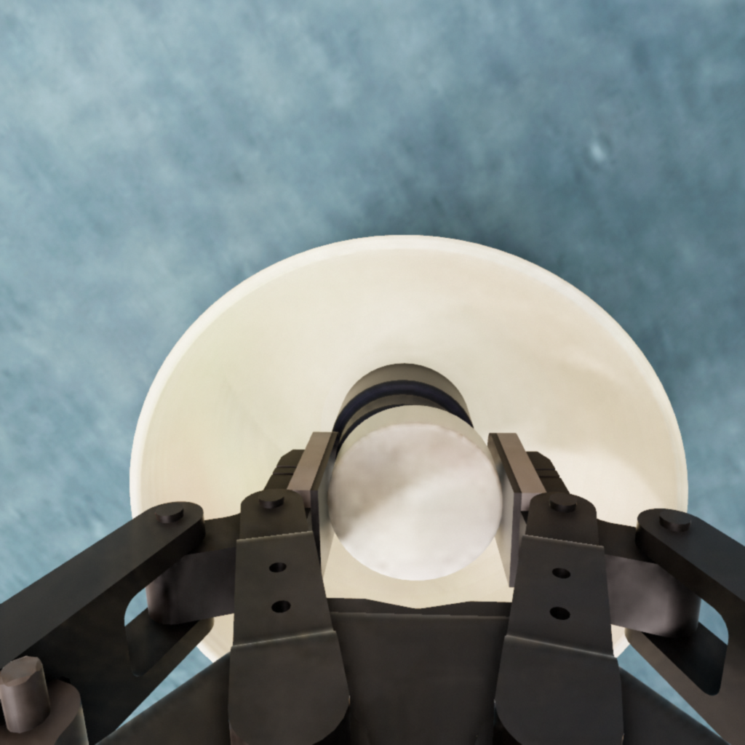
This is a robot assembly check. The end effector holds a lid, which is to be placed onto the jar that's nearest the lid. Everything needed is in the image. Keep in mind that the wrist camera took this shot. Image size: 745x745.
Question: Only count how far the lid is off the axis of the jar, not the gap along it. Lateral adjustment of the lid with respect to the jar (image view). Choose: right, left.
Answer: Left

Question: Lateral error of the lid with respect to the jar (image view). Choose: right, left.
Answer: Right

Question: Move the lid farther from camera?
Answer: No

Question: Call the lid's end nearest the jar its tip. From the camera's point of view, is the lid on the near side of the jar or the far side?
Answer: The far side.
